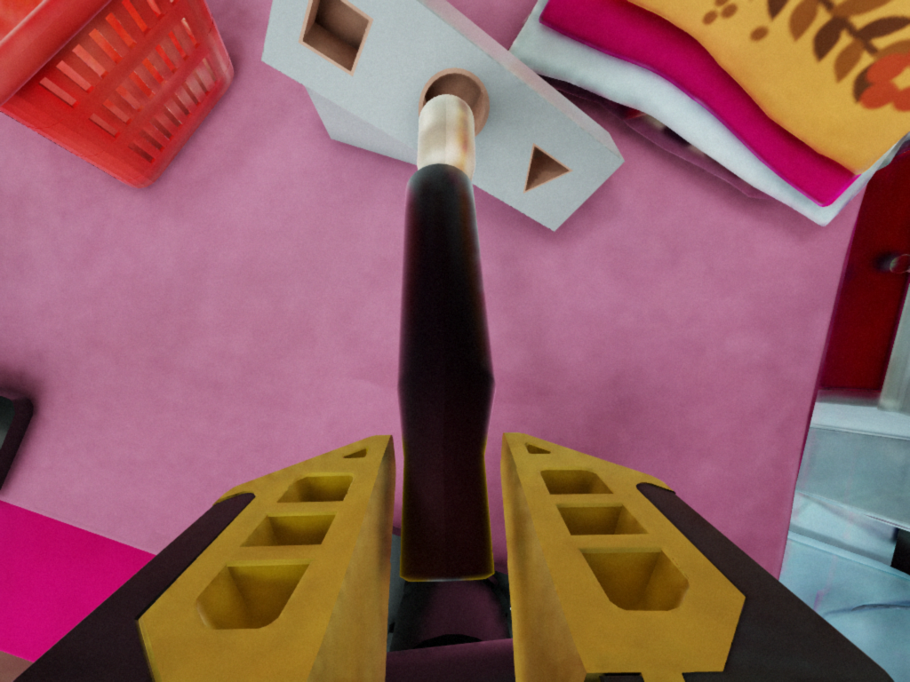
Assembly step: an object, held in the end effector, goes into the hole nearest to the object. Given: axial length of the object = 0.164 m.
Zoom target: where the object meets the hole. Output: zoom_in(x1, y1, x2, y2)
zoom_in(320, 40, 550, 270)
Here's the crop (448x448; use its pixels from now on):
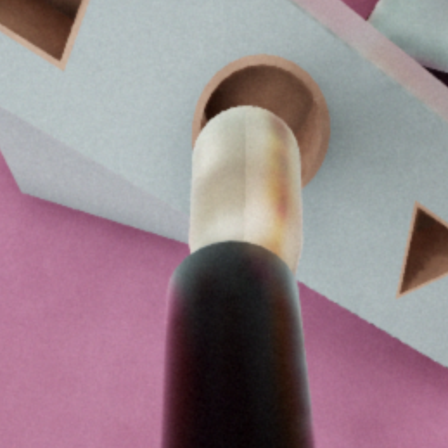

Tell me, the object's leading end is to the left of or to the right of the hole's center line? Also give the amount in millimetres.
Left, 3.5 mm

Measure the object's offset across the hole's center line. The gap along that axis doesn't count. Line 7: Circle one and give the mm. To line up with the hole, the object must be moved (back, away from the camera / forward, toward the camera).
Back, away from the camera, 1.7 mm

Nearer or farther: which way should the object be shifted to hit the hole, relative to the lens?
Farther

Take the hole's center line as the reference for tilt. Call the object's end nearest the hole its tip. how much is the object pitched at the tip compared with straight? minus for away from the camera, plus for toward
+1.7°

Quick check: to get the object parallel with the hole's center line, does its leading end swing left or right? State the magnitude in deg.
Right, 0.4 deg

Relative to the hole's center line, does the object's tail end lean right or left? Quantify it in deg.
Right, 0.4 deg
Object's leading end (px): [245, 161]
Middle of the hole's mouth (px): [260, 136]
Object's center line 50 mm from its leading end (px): [252, 299]
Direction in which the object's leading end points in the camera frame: [-0.04, -0.82, 0.57]
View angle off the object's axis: 25.4 deg
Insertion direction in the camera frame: [-0.03, -0.80, 0.60]

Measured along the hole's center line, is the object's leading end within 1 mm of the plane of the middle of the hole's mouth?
No
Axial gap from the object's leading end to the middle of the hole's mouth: 15.7 mm
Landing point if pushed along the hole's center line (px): [244, 129]
